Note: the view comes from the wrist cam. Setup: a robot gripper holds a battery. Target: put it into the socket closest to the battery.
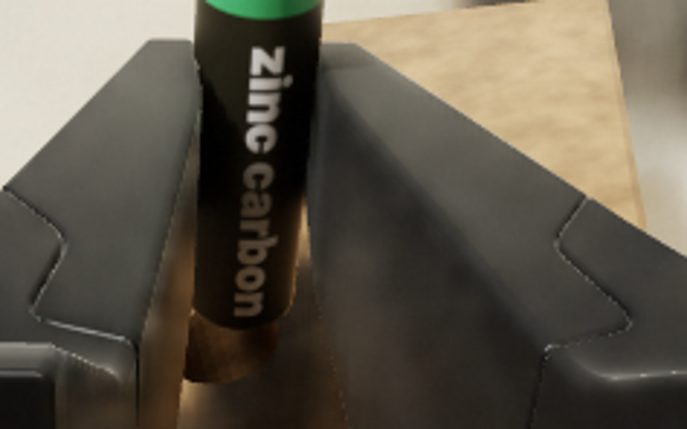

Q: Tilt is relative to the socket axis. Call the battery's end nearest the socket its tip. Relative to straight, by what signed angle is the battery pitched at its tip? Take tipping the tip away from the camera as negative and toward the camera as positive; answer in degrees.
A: -9°
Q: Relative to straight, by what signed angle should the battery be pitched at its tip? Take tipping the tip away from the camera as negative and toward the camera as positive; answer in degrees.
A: +9°
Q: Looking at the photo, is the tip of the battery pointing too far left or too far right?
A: It's pointing too far left.
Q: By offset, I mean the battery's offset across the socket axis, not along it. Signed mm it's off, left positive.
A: -2.5 mm
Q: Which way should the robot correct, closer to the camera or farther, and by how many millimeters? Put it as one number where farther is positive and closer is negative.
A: -1.3 mm
